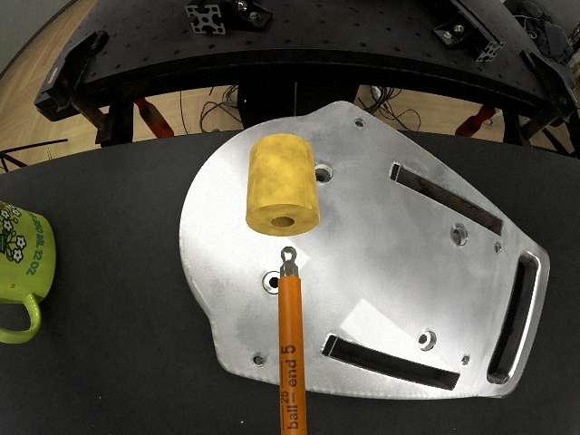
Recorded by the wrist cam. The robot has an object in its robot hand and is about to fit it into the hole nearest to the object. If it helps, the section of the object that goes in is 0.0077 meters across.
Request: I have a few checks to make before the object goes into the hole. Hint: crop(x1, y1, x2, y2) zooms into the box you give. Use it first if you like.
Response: crop(210, 200, 360, 350)
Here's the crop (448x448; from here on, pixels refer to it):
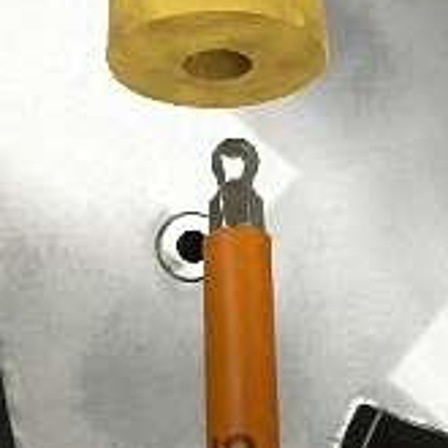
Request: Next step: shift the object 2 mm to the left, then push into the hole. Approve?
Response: Not yet. Tilt the object's back end 4.9° away from the viewer, pivoting on its leading end. Then make that move, and slide it straight in.
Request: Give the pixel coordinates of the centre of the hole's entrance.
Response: (217, 65)
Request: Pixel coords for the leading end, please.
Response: (234, 143)
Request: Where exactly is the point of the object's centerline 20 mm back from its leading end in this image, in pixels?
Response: (239, 306)
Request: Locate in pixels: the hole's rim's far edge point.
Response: (217, 80)
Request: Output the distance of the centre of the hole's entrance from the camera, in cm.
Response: 9.7 cm
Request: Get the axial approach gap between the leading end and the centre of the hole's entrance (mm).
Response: 10
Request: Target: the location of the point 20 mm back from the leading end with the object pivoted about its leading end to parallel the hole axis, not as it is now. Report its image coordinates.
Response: (239, 309)
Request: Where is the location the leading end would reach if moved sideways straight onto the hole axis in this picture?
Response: (218, 142)
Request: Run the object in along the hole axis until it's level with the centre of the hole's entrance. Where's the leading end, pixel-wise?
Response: (232, 66)
